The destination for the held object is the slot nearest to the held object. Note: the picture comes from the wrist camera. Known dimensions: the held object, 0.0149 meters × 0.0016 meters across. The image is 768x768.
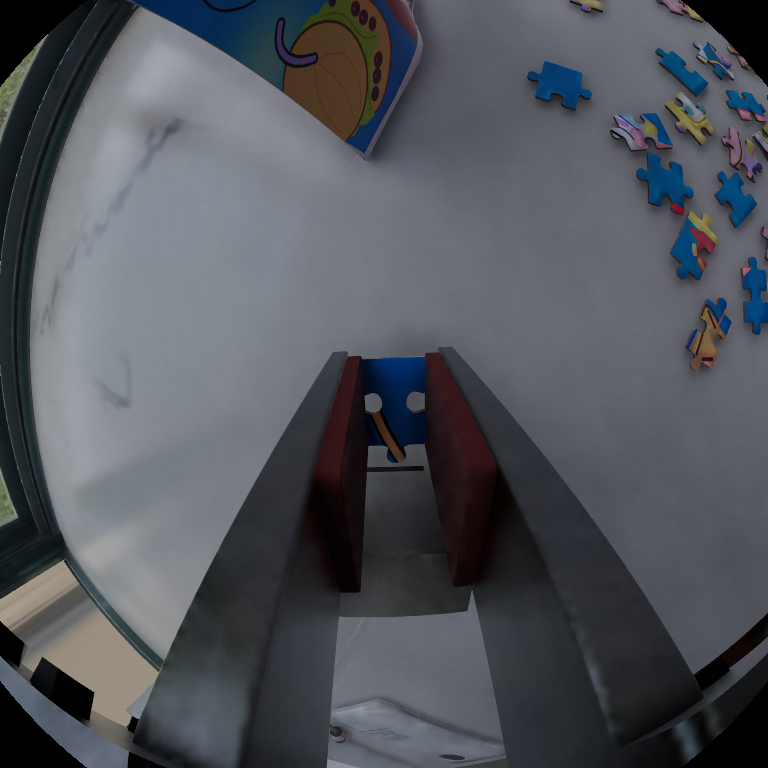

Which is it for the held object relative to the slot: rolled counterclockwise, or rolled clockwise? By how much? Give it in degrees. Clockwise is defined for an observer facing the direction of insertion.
Clockwise, 3°

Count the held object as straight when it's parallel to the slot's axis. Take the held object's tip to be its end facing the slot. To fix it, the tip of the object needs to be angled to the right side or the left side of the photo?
It needs to be angled to the left side.

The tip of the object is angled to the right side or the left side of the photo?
It is angled to the right side.

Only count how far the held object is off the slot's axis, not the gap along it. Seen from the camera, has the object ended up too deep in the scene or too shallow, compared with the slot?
Too shallow

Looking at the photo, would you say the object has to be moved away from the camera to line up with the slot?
Yes
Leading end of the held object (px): x=396, y=461
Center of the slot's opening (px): x=395, y=469
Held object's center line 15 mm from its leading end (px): x=394, y=401
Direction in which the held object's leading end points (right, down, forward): [0.05, 0.97, 0.22]
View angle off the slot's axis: 63°
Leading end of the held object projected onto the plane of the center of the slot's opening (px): x=396, y=488
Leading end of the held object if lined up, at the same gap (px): x=394, y=444
